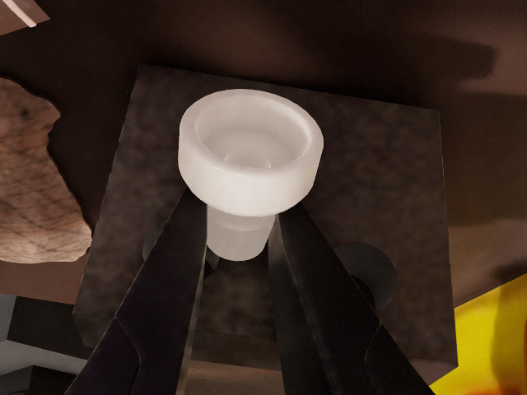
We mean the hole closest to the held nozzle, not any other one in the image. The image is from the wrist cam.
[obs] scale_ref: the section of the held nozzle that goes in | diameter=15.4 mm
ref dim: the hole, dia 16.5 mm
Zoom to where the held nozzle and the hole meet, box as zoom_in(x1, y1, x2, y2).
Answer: zoom_in(90, 70, 390, 370)
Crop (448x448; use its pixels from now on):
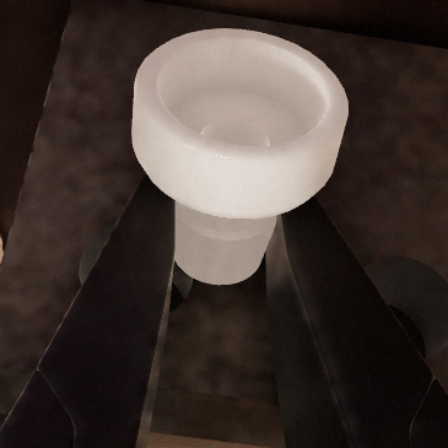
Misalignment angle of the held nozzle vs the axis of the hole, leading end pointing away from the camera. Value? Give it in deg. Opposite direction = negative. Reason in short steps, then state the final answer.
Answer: If it were straight, the held nozzle would be seen about 27° from end-on
It's seen about 42° from end-on
Its back end leans 42 - 27 = 15° farther from the camera, so its leading end points closer to the camera
Final answer: -15
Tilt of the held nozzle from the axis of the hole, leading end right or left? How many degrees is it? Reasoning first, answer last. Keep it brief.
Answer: Leading end at (216, 253)
20 mm back along its center line: (234, 142)
If it were straight, that would be at (232, 176)
The difference has a component of 0.4 px right
At about 8.46 px/mm, that's 0.4 / 8.46 = 0.0 mm
Its back end leans asin(0.0 / 20) = 0° that way
Final answer: 0°
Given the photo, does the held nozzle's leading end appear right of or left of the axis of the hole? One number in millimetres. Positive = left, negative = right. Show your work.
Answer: Leading end at (216, 253), hole at (137, 269)
Gap along the axis ≈ 10.5 mm
Pushed straight in, it lands at (210, 285)
Its miss has a component of 74.7 px right
Scale that way ≈ 6.91 px/mm
Offset = 74.7 / 6.91 = 10.8 mm
Final answer: -10.8
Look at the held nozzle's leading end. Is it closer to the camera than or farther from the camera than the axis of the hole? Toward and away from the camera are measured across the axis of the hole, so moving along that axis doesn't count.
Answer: closer
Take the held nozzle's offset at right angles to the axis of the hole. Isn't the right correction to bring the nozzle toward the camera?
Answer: No
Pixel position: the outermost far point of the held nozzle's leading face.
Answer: (219, 220)
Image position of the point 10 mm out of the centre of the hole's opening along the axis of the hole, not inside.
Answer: (138, 237)
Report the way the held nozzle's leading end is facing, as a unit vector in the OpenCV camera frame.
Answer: [-0.14, 0.72, 0.68]
